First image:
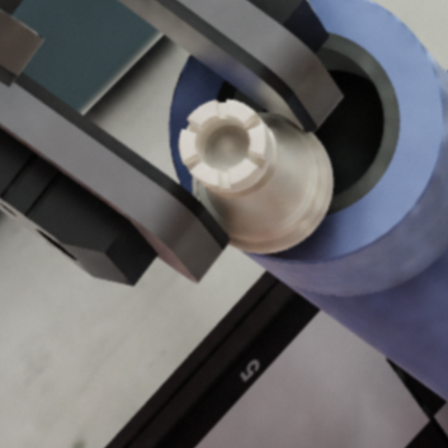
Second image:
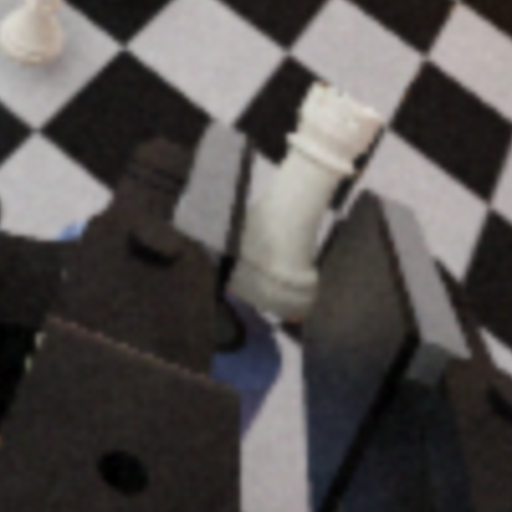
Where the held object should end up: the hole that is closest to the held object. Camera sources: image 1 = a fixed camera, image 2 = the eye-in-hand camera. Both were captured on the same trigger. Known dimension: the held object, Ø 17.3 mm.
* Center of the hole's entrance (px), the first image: (305, 123)
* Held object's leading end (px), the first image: (264, 185)
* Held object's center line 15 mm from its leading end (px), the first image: (243, 163)
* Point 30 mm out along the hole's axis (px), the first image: (261, 82)
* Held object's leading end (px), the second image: (251, 283)
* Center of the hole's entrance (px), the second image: (171, 294)
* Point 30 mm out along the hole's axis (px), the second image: (279, 101)
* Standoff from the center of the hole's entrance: 5.9 mm
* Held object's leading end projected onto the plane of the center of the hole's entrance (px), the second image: (231, 321)
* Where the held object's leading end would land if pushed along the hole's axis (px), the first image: (273, 192)

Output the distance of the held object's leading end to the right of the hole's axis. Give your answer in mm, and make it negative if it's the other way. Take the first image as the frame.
-4.1

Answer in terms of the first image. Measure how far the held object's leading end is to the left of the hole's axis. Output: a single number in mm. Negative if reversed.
4.1

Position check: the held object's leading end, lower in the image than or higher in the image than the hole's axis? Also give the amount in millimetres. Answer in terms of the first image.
8.5 mm lower

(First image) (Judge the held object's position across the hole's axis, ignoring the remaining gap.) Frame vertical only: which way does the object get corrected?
Toward the top

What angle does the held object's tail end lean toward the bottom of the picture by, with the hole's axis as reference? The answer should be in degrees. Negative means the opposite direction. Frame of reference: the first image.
-1

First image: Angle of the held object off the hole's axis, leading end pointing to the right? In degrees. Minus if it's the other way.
-1
